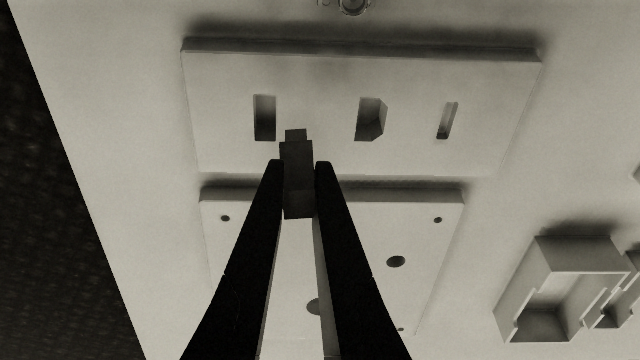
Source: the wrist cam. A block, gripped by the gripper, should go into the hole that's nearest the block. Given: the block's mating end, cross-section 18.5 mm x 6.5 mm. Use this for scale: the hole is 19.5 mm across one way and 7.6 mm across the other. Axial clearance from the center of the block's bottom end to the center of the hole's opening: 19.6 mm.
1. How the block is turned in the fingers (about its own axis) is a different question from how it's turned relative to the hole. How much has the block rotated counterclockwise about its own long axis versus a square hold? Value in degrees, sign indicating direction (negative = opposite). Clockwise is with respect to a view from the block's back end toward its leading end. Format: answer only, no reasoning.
7
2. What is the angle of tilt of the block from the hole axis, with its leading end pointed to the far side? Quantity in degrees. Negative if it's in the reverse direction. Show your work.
Leading end at (297, 154)
20 mm back along its center line: (298, 192)
If it were straight, that would be at (298, 199)
The difference has a component of 6.9 px to the near side
At about 2.53 px/mm, that's 6.9 / 2.53 = 2.7 mm
Its back end leans asin(2.7 / 20) = 8° that way, so its leading end points to the far side
Final answer: 8
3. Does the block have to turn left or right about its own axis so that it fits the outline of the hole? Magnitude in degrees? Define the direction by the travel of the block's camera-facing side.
Right, 6°
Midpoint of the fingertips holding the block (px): (295, 166)
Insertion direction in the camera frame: [-0.05, -0.68, 0.74]
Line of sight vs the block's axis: 32°
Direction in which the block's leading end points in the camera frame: [-0.05, -0.57, 0.82]
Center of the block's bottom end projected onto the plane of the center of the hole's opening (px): (297, 118)
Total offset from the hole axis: 11.1 mm
